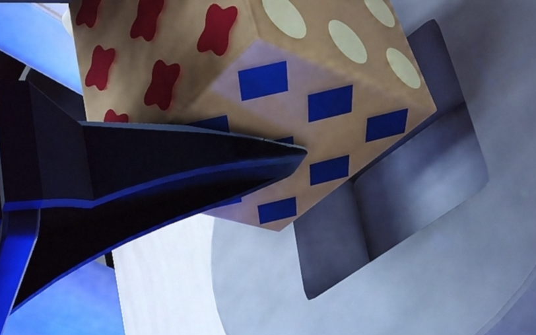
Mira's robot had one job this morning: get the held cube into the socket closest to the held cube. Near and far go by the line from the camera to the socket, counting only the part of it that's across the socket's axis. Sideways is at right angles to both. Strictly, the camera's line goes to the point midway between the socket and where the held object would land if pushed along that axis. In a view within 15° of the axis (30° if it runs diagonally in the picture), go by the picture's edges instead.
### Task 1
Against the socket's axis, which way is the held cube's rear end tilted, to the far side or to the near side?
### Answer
near side
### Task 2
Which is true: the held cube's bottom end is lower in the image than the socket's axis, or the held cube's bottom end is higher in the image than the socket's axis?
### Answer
higher
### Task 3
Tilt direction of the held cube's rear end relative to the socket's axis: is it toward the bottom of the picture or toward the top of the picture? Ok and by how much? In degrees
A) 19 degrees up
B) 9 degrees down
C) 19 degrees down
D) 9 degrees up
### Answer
B
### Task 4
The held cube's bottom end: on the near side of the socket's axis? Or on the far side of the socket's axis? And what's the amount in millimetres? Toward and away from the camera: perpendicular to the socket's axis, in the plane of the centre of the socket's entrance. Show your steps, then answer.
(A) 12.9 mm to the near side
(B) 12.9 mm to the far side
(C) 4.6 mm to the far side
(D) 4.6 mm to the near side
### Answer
Leading end at [324, 89], socket at [371, 156]
Gap along the axis ≈ 15.4 mm
Pushed straight in, it lands at [362, 115]
Its miss has a component of 29.8 px to the far side
Scale that way ≈ 2.31 px/mm
Offset = 29.8 / 2.31 = 12.9 mm
Final answer: B
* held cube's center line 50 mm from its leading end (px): [173, 29]
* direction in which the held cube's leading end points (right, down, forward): [0.70, 0.18, 0.69]
